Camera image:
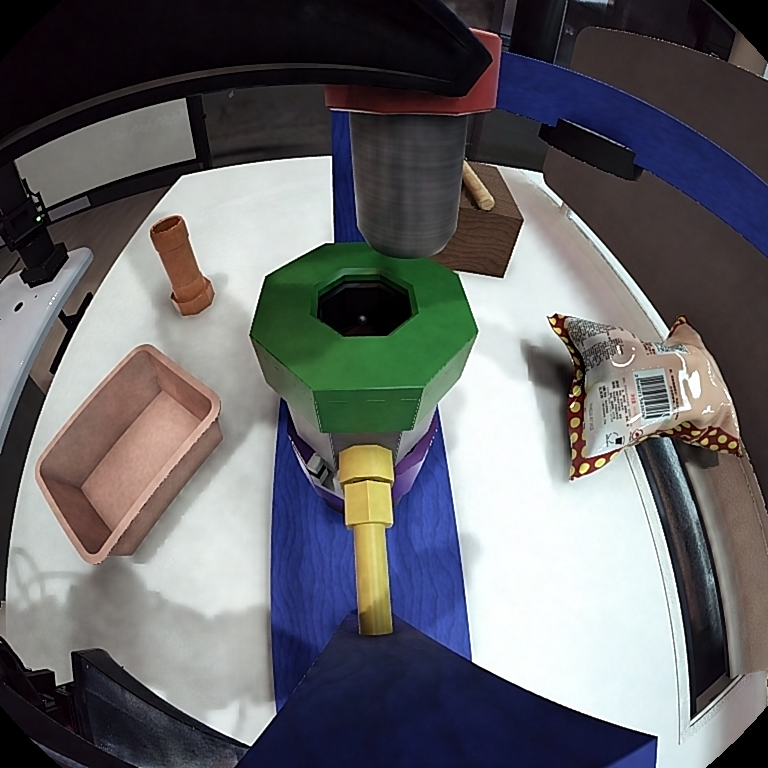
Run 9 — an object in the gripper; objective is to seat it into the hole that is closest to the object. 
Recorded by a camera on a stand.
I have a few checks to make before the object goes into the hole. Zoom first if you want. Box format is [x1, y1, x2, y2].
[220, 100, 590, 470]
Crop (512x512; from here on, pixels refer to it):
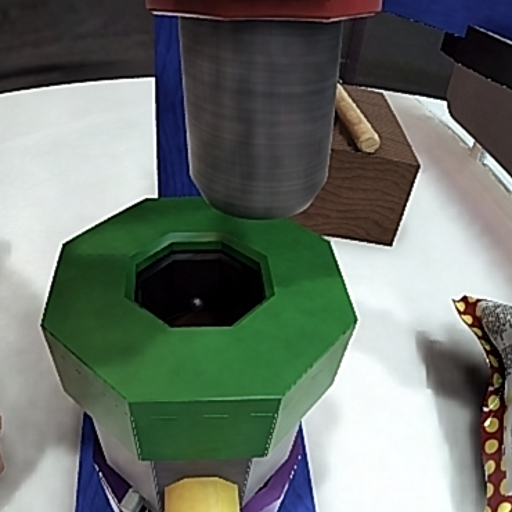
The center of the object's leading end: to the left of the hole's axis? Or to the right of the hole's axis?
Right
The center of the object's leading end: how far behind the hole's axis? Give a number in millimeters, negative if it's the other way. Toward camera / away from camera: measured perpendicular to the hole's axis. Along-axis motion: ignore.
4.9
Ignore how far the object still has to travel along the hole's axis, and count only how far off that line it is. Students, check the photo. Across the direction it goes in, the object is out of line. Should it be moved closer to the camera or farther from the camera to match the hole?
Closer
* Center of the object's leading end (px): [258, 190]
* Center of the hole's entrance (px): [199, 274]
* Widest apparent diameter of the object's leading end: 116 px
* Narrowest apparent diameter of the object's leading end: 59 px
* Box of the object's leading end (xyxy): [200, 164, 316, 223]
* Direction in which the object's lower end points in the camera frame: [0.02, 0.57, 0.82]
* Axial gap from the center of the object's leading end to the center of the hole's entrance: 18.3 mm
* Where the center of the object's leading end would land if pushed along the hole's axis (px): [249, 263]
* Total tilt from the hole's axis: 5°
